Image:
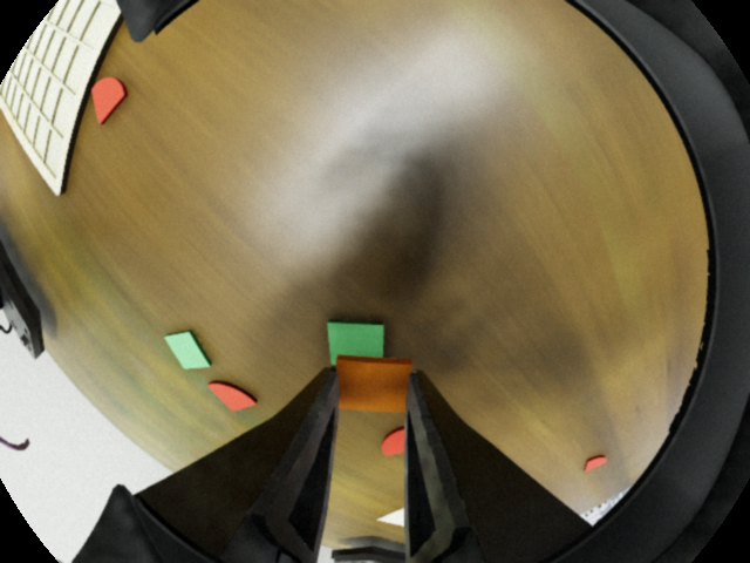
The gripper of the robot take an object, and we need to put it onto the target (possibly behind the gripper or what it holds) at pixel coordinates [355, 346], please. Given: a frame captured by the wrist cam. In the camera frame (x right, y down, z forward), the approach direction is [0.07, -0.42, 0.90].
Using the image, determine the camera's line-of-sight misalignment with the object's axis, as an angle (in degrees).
46.3°
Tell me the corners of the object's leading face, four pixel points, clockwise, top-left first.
(337, 353), (412, 358), (405, 406), (340, 401)
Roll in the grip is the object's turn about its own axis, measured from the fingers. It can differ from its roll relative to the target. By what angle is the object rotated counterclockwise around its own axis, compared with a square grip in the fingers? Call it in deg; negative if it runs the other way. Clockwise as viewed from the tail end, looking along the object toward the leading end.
0.0
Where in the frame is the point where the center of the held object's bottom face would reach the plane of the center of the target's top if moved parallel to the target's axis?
(378, 333)
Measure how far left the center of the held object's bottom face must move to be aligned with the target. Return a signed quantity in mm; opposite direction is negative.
9.0
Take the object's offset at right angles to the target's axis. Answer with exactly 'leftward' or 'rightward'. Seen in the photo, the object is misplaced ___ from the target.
rightward
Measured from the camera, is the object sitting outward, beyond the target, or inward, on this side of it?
Inward
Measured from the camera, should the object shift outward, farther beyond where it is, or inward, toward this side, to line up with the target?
Outward
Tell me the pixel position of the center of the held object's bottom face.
(373, 382)
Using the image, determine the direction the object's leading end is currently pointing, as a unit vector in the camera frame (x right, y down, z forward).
[0.06, -0.44, 0.90]
